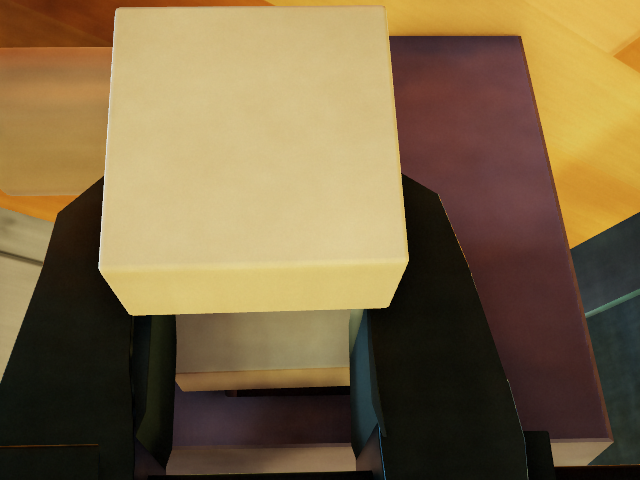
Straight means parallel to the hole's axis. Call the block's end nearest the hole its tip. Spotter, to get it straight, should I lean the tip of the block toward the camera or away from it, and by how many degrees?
Toward the camera, 10°
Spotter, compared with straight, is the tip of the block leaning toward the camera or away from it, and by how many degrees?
Away from the camera, 10°
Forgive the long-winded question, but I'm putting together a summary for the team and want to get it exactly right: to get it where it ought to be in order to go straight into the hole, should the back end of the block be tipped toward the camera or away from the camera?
Away
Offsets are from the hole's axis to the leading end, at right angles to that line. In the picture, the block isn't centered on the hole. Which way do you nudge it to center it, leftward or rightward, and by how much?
Rightward, 7.6 mm
